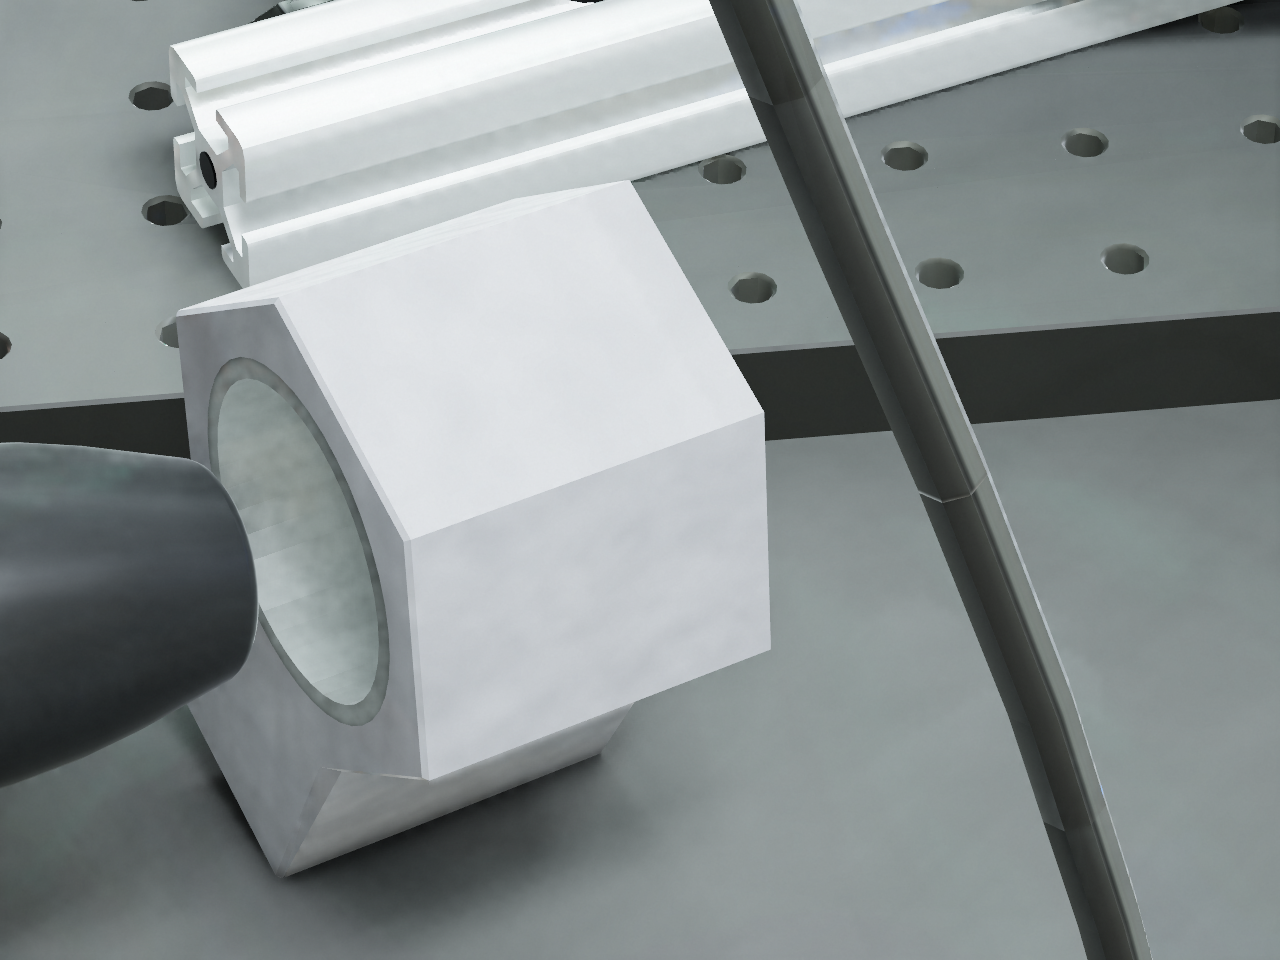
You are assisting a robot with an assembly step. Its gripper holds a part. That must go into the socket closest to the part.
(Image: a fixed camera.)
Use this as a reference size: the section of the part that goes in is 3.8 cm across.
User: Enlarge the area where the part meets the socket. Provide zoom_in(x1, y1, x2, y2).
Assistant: zoom_in(0, 220, 670, 890)
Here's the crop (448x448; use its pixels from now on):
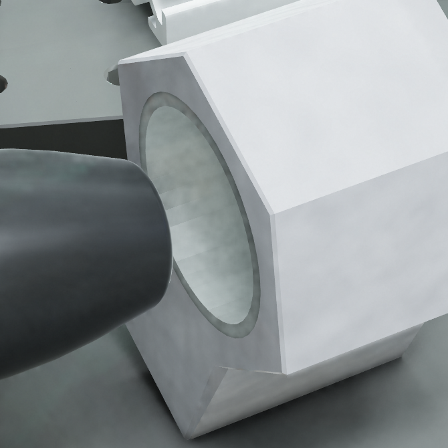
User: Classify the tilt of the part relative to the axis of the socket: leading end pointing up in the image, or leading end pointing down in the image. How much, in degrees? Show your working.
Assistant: Leading end at (143, 232)
20 mm back along its center line: (33, 254)
If it were straight, that would be at (34, 271)
The difference has a component of 16.1 px up in the image
At about 6.11 px/mm, that's 16.1 / 6.11 = 2.6 mm
Its back end leans asin(2.6 / 20) = 7° that way, so its leading end points down in the image
=> down, 7°
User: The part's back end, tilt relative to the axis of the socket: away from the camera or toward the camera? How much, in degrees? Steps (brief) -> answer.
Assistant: If it were straight, the part would be seen about 71° from end-on
It's seen about 66° from end-on
Its back end leans 71 - 66 = 5° toward the camera, so its leading end points away from the camera
=> toward, 5°
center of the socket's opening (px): (198, 215)
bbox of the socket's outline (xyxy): [145, 106, 253, 323]
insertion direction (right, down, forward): [0.86, -0.31, 0.41]
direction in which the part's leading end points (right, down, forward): [0.86, -0.17, 0.49]
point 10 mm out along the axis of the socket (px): (144, 234)
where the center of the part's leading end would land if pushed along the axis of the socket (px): (197, 213)
